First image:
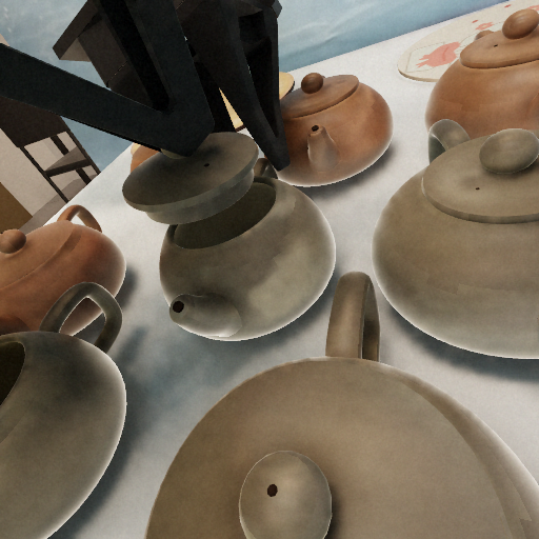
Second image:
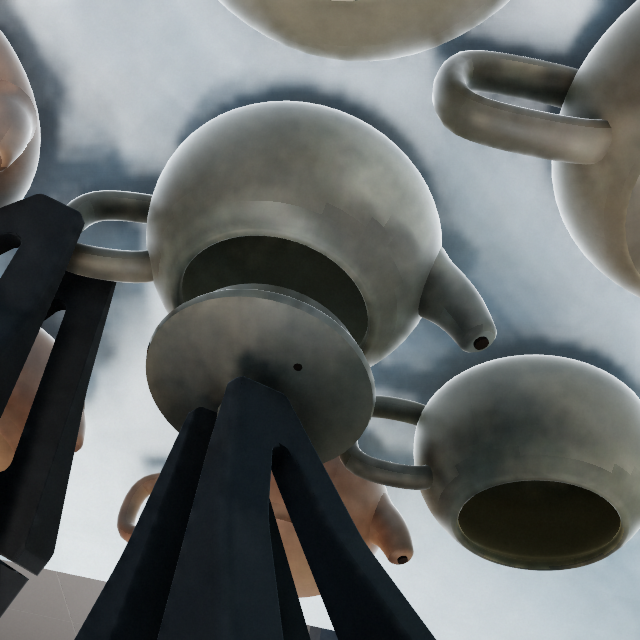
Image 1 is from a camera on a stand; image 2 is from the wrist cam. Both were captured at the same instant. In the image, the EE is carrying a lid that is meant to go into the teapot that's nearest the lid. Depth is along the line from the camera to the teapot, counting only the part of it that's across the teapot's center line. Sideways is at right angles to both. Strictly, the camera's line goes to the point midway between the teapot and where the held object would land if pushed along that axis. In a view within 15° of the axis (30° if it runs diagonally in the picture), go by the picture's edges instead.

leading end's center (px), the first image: (199, 190)
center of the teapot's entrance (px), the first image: (222, 210)
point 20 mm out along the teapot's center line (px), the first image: (199, 165)
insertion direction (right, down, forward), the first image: [0.34, 0.71, 0.62]
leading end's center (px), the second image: (267, 360)
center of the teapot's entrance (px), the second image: (272, 313)
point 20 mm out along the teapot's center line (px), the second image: (253, 374)
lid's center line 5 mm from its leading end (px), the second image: (263, 374)
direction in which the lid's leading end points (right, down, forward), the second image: [0.15, -0.59, 0.79]
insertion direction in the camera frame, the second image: [0.16, -0.67, 0.72]
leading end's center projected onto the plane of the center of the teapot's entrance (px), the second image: (277, 326)
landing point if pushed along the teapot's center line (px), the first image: (213, 214)
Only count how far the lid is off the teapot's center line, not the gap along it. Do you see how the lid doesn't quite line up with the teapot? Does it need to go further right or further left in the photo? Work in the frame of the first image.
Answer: It needs to go further right.
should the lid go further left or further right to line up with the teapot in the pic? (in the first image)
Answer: further right
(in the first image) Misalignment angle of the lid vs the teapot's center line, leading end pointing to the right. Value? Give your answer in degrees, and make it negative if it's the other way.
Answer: -5
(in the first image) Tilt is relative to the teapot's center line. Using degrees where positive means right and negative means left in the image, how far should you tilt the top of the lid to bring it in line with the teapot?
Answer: -5°
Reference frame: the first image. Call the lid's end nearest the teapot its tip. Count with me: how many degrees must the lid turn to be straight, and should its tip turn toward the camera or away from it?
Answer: 4 degrees, toward the camera.
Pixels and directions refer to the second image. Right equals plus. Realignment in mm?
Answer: -2.2 mm
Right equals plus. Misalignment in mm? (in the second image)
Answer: 2.2 mm
